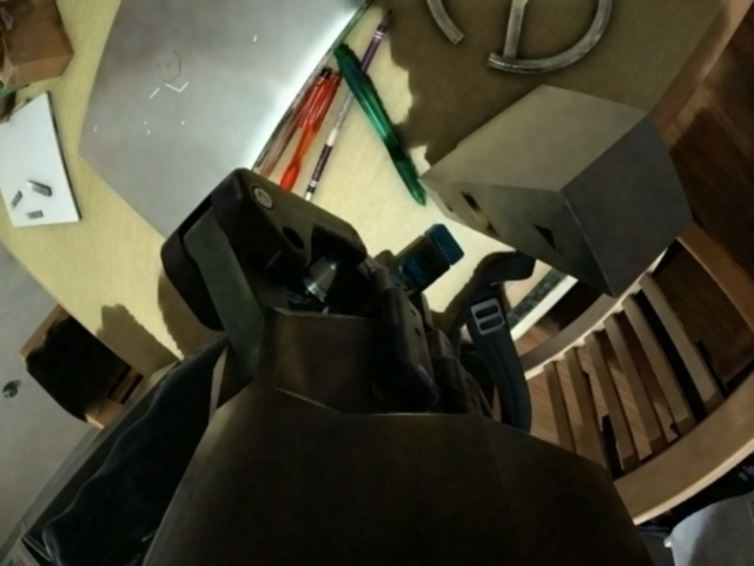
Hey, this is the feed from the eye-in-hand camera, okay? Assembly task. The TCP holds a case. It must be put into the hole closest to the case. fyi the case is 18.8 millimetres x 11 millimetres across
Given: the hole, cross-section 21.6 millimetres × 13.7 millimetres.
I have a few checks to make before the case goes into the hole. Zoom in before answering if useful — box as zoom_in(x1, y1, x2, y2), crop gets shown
zoom_in(360, 150, 530, 320)
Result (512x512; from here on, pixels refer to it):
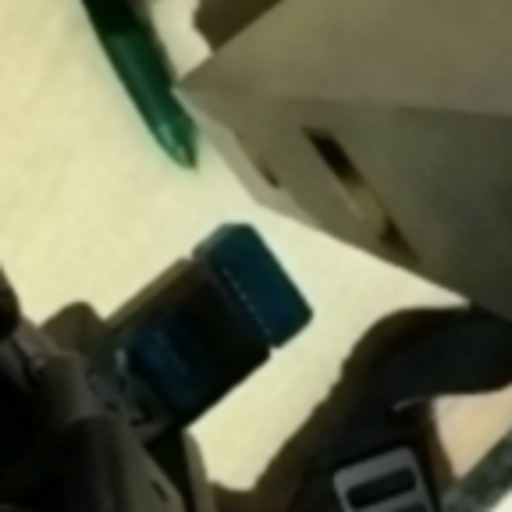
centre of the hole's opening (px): [360, 193]
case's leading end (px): [273, 266]
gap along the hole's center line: 18 mm
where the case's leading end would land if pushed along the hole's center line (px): [362, 196]
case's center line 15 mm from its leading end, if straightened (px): [197, 327]

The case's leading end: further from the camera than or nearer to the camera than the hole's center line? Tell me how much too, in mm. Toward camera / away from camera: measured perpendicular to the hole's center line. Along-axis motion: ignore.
Can't tell exactly from this view: probably between 9 mm nearer and 3 mm further. A closer look or another angle would help.

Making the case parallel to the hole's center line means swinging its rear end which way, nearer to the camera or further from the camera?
further

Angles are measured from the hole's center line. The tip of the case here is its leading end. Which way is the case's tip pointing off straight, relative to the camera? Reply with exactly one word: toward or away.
away
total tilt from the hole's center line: 9 degrees
